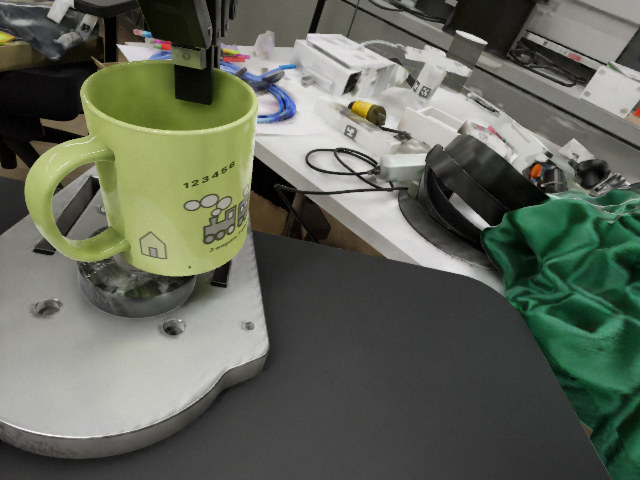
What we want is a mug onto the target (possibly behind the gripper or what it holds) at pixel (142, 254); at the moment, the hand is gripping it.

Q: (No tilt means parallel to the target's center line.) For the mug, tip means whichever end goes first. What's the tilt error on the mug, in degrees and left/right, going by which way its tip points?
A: 8° right
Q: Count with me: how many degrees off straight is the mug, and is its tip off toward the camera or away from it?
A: 2 degrees, away from the camera.
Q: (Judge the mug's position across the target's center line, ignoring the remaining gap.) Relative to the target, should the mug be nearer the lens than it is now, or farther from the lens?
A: Nearer
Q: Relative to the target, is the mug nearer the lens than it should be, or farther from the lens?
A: Farther
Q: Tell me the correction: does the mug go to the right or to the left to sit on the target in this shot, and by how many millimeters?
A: To the left, 22 millimeters
